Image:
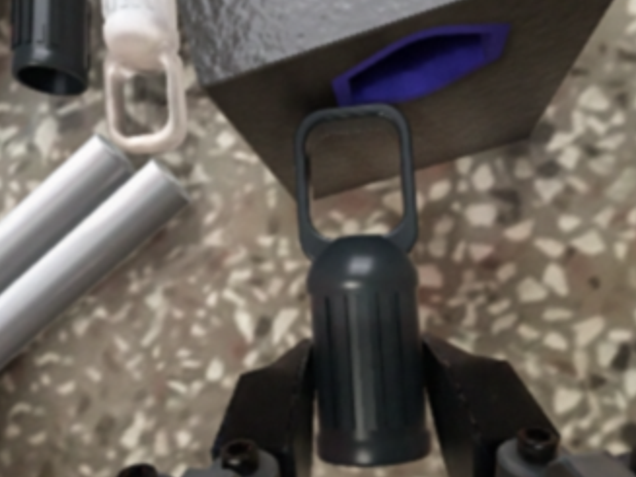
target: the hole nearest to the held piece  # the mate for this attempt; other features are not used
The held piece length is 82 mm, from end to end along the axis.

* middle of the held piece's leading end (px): (350, 113)
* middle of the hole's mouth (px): (418, 68)
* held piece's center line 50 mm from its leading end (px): (364, 318)
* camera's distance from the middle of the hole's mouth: 13.6 cm
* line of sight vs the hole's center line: 64.6°
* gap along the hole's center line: 2.5 mm

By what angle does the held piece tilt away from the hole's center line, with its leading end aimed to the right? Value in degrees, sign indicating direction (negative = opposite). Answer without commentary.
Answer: 10.1

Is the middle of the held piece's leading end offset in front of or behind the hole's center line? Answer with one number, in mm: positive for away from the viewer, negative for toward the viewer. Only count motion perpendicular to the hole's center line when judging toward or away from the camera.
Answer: 5.2

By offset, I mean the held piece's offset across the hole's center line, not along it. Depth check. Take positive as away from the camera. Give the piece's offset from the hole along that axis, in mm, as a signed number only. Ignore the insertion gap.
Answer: +5.2
